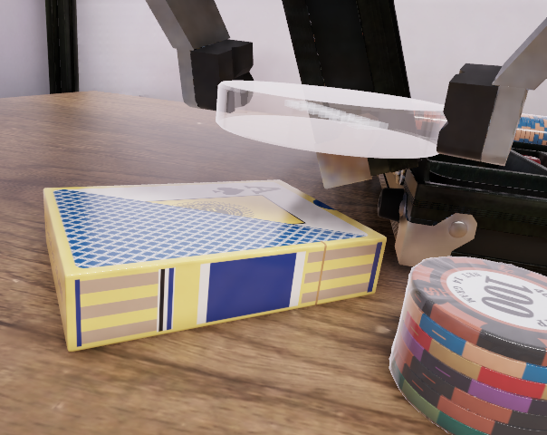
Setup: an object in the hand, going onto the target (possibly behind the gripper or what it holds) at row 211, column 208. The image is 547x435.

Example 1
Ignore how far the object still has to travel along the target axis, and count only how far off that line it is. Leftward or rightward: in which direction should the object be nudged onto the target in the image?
Leftward

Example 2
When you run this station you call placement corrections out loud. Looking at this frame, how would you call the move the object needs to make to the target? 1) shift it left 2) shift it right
1

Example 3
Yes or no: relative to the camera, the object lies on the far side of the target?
No

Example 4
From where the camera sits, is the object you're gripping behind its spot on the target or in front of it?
In front

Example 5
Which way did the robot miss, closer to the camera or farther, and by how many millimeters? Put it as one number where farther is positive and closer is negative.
-10.1 mm
